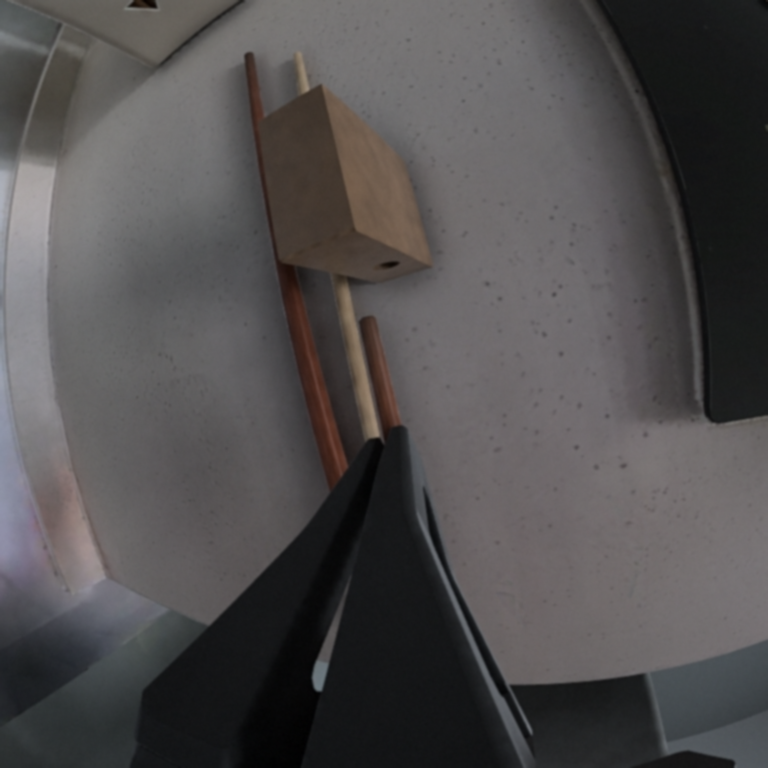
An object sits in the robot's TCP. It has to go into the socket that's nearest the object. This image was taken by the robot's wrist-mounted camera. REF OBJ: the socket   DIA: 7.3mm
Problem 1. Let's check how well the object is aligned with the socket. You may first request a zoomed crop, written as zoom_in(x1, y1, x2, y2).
zoom_in(270, 250, 510, 490)
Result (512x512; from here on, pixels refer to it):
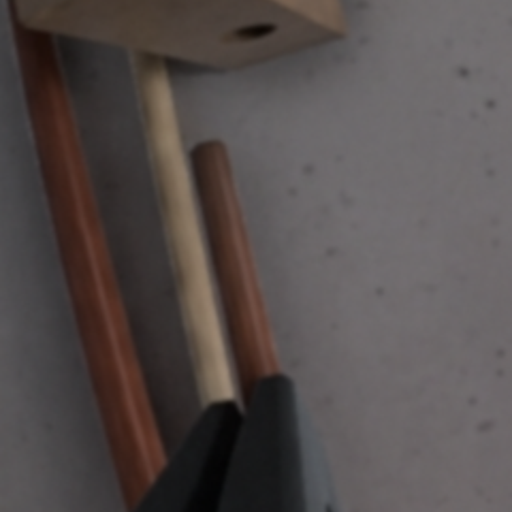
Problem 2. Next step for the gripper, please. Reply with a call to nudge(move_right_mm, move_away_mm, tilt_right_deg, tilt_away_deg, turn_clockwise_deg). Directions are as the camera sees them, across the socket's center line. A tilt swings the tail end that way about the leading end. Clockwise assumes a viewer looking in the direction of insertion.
nudge(8.0, 2.4, 0, 0, 0)
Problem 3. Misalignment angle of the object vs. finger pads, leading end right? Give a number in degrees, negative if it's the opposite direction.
1
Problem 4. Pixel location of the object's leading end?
(205, 143)
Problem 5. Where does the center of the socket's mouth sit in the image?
(248, 33)
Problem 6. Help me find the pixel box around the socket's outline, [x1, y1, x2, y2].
[219, 23, 277, 43]
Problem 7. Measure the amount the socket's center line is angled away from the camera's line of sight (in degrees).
76 deg
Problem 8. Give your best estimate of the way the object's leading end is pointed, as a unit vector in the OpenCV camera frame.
[-0.22, -0.97, -0.05]
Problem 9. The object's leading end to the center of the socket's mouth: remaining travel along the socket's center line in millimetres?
12.5 mm
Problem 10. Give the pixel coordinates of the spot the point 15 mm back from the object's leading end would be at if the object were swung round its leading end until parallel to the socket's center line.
(233, 267)
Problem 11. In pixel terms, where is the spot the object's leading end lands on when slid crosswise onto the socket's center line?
(271, 131)
